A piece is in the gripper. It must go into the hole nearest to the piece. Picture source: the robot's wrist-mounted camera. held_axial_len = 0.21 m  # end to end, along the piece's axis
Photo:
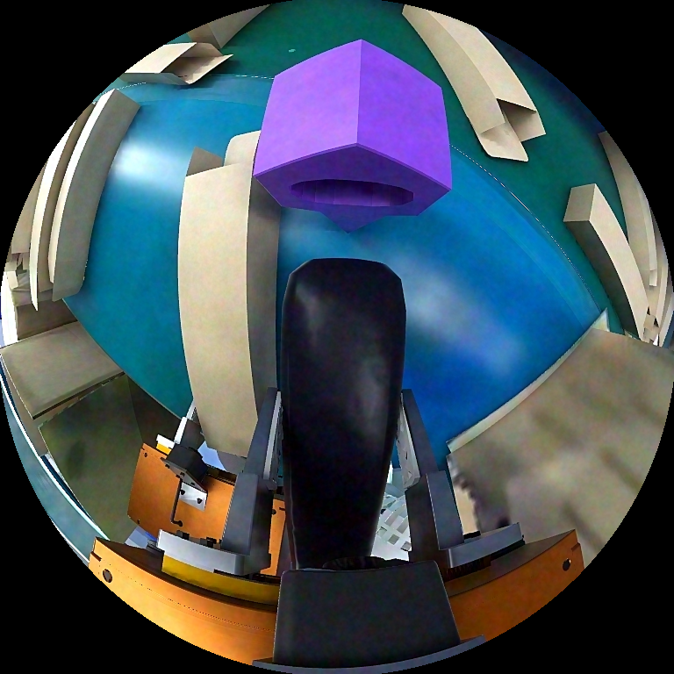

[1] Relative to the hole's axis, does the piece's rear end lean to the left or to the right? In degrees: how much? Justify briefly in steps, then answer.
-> Leading end at (346, 261)
50 mm back along its center line: (340, 377)
If it were straight, that would be at (339, 369)
The difference has a component of 1.5 px to the right
At about 2.22 px/mm, that's 1.5 / 2.22 = 0.7 mm
Its rear end leans asin(0.7 / 50) = 1° that way, so its leading end points to the left
Answer: 1° right

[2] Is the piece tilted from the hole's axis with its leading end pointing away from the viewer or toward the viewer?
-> away

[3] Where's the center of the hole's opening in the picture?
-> (351, 194)

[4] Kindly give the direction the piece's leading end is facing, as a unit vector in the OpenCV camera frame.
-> [0.06, -1.00, -0.01]

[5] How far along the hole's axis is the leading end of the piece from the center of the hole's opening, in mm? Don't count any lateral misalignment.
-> 31.3 mm

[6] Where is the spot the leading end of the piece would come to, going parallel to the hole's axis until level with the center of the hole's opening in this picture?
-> (350, 194)

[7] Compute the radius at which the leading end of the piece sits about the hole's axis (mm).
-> 0.3
